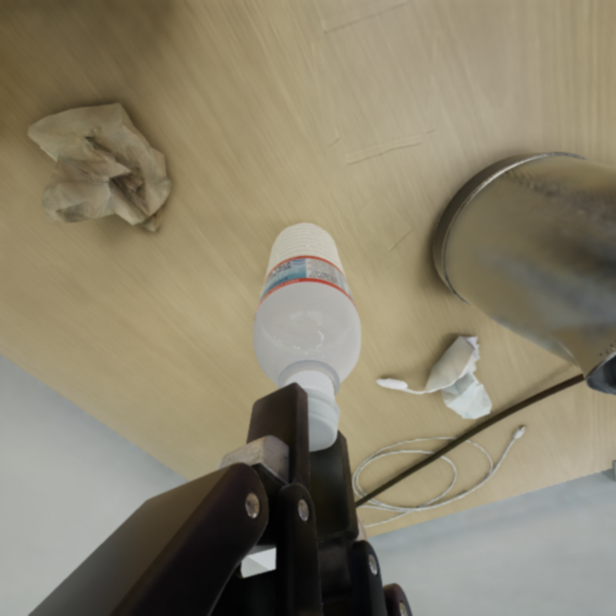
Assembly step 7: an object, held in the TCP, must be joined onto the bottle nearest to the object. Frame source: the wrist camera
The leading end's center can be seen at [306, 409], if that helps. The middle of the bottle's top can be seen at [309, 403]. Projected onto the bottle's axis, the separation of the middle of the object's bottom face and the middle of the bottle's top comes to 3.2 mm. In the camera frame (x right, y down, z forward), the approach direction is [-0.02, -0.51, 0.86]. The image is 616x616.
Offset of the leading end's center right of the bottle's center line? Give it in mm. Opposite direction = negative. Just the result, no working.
-1

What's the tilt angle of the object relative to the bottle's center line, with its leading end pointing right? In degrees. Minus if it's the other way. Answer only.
9

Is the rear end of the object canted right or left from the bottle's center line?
Left

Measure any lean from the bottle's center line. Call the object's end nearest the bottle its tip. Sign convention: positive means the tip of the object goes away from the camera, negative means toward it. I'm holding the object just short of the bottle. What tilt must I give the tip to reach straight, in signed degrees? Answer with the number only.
4
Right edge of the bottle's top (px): [335, 402]
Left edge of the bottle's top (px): [284, 404]
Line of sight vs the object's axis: 55 degrees
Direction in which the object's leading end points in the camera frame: [0.13, -0.57, 0.81]
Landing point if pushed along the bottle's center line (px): [306, 403]
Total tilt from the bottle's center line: 10 degrees
